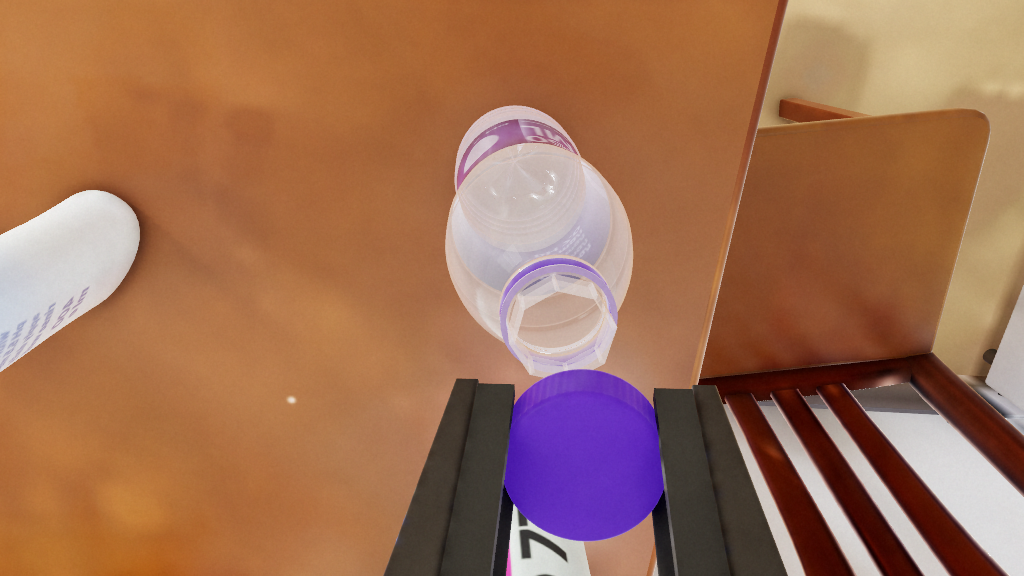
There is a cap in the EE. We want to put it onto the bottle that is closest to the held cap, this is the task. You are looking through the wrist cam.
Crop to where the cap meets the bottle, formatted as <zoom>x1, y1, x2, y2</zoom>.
<zoom>390, 200, 740, 550</zoom>
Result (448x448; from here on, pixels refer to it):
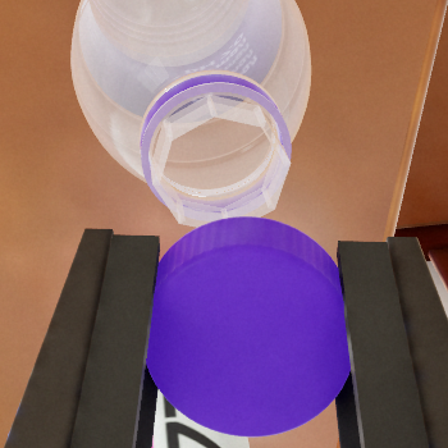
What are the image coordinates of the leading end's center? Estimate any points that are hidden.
(246, 310)
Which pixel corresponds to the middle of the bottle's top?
(221, 173)
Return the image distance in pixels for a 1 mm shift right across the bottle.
5.1
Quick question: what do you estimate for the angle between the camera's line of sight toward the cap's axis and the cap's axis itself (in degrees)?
27
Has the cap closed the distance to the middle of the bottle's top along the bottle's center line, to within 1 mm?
No
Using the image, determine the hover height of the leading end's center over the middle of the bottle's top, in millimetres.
34
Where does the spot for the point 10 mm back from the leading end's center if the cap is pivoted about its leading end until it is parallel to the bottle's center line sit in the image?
(256, 349)
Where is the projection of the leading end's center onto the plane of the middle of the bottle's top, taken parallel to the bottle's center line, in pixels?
(220, 208)
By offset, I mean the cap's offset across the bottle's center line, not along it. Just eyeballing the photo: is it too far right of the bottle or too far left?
It's too far left.
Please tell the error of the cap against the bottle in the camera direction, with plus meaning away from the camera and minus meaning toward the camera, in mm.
+8 mm
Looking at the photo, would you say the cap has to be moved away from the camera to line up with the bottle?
No
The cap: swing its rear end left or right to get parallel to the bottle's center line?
Right
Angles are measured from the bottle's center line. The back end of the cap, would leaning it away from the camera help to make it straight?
Yes
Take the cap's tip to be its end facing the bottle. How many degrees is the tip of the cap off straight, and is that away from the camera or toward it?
10°, away from the camera
